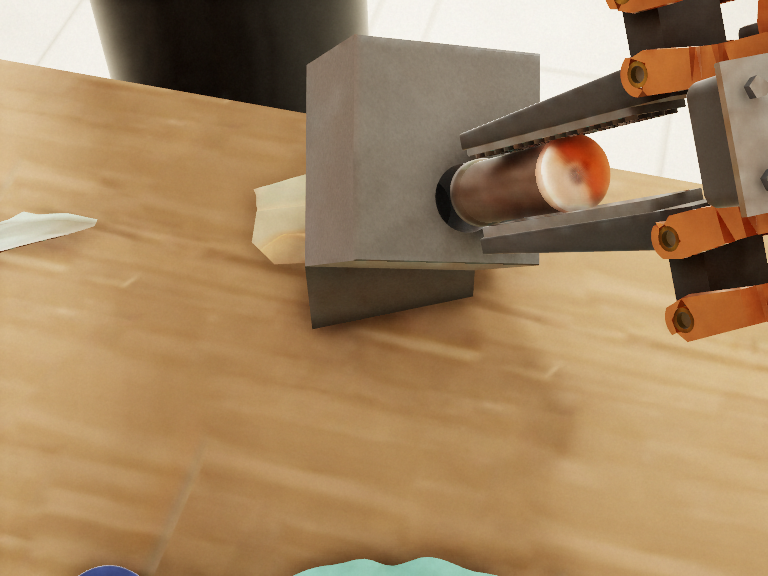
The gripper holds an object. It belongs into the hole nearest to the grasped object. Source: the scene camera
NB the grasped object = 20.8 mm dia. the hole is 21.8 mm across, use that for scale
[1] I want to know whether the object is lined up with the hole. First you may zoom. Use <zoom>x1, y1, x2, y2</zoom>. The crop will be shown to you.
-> <zoom>380, 60, 590, 270</zoom>
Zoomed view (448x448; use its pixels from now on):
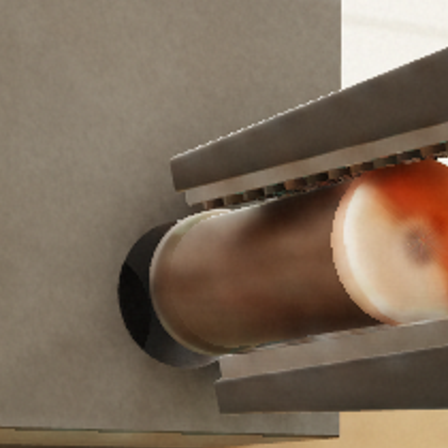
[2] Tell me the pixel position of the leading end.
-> [212, 284]
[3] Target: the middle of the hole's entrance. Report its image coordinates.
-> [185, 294]
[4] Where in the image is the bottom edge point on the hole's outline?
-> [200, 367]
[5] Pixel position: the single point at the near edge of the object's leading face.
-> [148, 297]
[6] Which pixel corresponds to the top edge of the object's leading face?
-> [198, 213]
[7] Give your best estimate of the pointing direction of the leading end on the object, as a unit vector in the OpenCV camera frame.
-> [-0.36, 0.01, 0.93]
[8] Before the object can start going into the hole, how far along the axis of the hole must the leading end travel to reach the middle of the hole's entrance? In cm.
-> 0.6 cm
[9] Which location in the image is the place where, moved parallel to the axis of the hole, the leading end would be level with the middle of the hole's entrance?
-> [192, 288]
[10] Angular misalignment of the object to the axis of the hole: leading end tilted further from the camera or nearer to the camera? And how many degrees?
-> 1 deg further
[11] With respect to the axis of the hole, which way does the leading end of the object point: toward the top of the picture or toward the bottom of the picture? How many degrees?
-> 0 deg
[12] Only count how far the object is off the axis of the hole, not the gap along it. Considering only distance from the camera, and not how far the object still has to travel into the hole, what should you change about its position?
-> Move it closer to the camera
